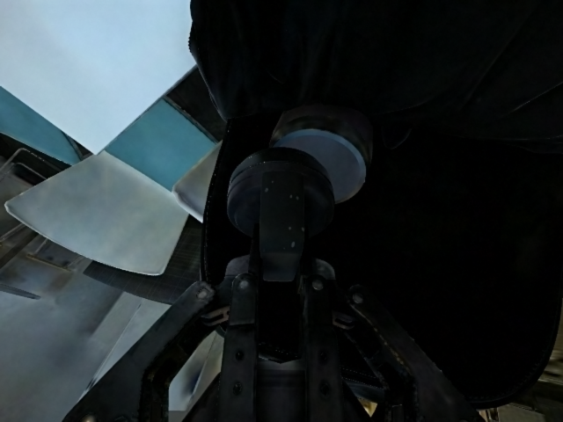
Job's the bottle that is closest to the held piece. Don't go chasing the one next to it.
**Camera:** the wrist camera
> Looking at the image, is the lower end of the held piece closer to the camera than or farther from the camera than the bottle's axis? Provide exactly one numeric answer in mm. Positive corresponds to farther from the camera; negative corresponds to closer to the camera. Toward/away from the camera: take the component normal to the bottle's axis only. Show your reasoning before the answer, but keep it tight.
Leading end at (281, 183), bottle at (313, 174)
Gap along the axis ≈ 12.5 mm
Pushed straight in, it lands at (285, 172)
Its miss has a component of 6.3 px farther from the camera
Scale that way ≈ 0.9 px/mm
Offset = 6.3 / 0.9 = 7.0 mm
Answer: 7.0

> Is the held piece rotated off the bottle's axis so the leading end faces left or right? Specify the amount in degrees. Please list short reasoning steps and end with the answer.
Leading end at (281, 183)
50 mm back along its center line: (280, 240)
If it were straight, that would be at (261, 236)
The difference has a component of 18.7 px right
At about 1.53 px/mm, that's 18.7 / 1.53 = 12.2 mm
Its rear end leans asin(12.2 / 50) = 14° that way, so its leading end points left
Answer: 14 deg left

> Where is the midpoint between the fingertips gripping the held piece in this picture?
(279, 232)

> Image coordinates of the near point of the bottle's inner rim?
(328, 136)

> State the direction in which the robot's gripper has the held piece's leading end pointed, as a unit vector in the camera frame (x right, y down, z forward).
[0.01, -0.82, 0.57]

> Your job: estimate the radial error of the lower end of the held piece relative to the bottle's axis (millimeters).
23.5
